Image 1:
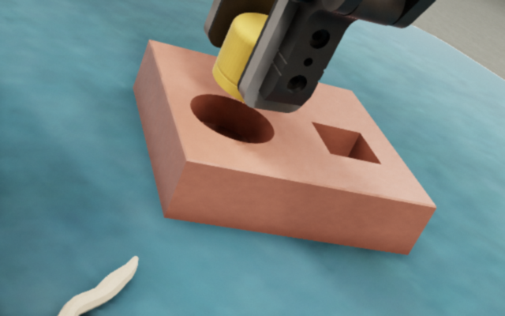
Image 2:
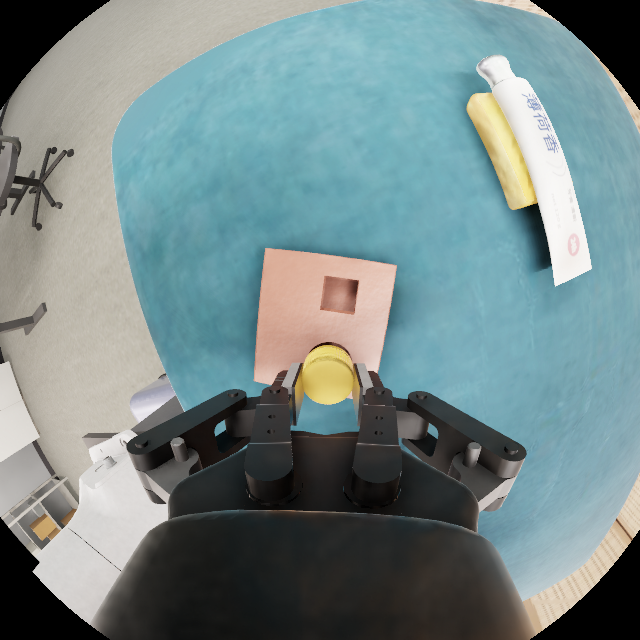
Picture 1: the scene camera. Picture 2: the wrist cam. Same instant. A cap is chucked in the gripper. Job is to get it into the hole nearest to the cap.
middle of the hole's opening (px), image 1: [232, 117]
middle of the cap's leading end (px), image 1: [254, 84]
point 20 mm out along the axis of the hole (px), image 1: [253, 68]
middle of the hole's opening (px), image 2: [329, 364]
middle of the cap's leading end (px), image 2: [328, 368]
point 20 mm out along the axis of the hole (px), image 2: [326, 375]
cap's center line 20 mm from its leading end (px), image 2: [327, 382]
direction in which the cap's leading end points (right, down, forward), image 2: [0.04, -0.21, 0.98]
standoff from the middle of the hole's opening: 14 mm
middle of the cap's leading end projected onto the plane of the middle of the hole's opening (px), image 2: [329, 360]
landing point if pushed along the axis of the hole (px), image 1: [239, 119]

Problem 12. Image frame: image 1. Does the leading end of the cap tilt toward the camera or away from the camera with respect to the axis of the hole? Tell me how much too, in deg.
away, 4°

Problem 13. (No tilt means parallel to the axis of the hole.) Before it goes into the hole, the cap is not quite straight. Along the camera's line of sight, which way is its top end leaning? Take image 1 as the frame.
Toward the camera

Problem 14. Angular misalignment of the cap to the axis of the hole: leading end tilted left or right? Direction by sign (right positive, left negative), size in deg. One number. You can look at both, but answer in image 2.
-4

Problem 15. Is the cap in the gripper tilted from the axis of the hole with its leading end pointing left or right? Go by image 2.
left
